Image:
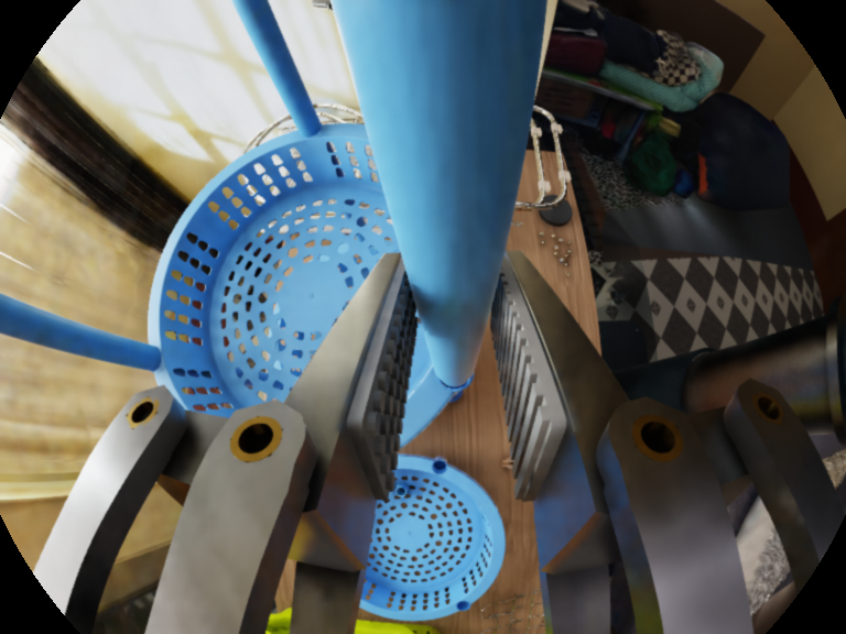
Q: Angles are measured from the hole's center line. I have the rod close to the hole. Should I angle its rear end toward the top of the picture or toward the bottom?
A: Bottom

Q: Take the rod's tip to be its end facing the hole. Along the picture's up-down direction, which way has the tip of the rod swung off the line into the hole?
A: Downward

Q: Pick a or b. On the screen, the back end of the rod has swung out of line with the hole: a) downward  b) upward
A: b
